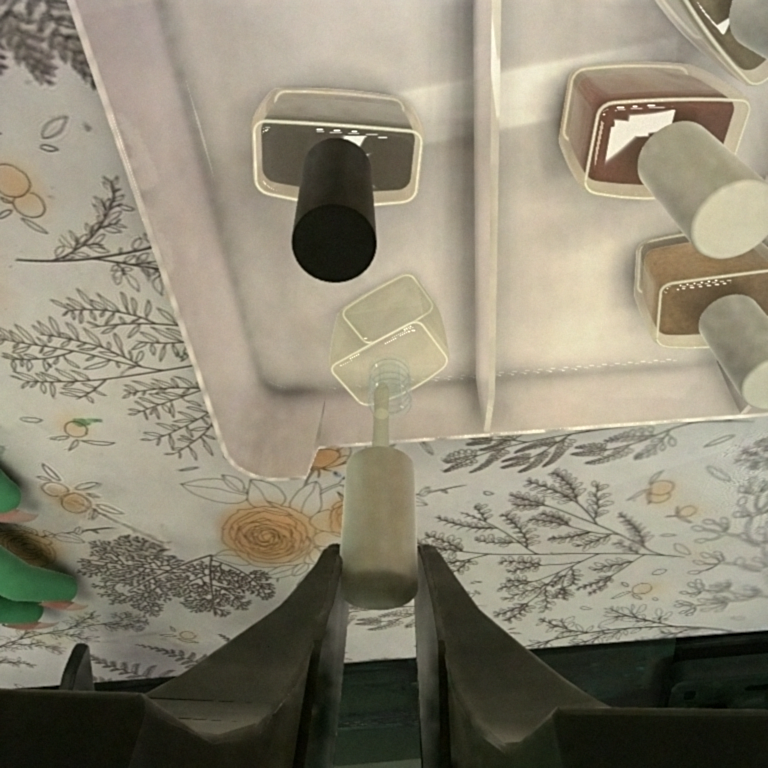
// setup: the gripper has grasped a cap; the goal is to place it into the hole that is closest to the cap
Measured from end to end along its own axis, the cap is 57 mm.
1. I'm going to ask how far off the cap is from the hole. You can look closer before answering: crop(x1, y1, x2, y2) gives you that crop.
crop(320, 310, 490, 480)
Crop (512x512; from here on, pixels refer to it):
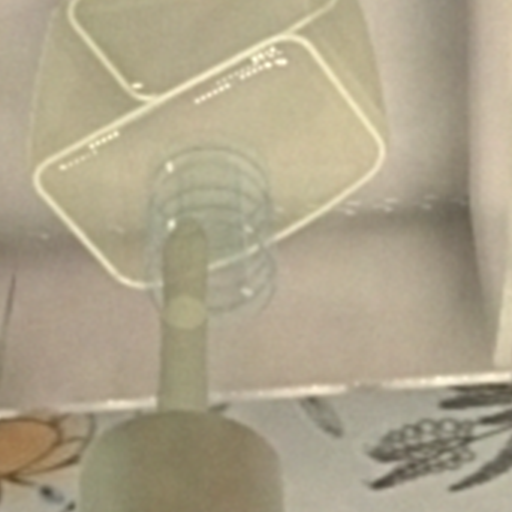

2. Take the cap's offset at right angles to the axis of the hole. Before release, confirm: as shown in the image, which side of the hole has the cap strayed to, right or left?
Left

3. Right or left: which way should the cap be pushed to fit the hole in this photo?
It should be pushed to the right.

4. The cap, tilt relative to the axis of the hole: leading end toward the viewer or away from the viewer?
Toward

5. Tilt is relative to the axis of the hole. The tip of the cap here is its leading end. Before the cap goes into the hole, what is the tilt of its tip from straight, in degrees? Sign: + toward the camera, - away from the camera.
+4°

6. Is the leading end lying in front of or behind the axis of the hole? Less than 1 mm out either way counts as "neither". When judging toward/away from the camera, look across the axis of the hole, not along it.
In front

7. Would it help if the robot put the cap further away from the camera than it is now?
Yes
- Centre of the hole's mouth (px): (211, 287)
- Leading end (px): (186, 226)
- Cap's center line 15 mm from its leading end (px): (183, 358)
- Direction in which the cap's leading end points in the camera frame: [0.01, -0.69, 0.73]

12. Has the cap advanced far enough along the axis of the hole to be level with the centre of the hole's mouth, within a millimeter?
Yes
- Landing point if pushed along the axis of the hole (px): (186, 222)
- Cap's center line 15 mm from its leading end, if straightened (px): (187, 347)
